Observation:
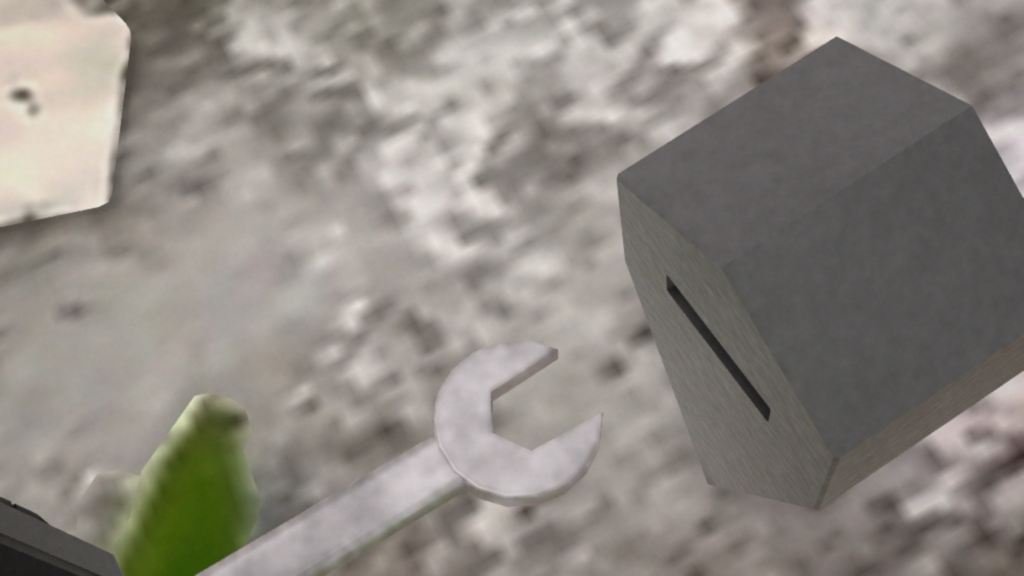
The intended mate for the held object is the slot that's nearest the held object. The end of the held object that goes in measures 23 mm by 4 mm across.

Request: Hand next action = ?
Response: Swing the held object's back end 2° down in the image and 7° farther from the camera, pivoting on its leading end. Shift the held object 6.1 mm down in the image and 10.8 mm farther from the camera. Then guide it straight in.
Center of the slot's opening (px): x=716, y=347
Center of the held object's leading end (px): x=580, y=385
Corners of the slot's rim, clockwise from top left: x=666, y=273, x=770, y=409, x=768, y=422, x=666, y=290
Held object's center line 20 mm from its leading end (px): x=454, y=459
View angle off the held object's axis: 76°
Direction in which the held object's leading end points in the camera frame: [0.85, -0.48, 0.23]
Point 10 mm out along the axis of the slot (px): x=660, y=384
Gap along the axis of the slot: 21.2 mm
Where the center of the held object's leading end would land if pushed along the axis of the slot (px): x=707, y=302
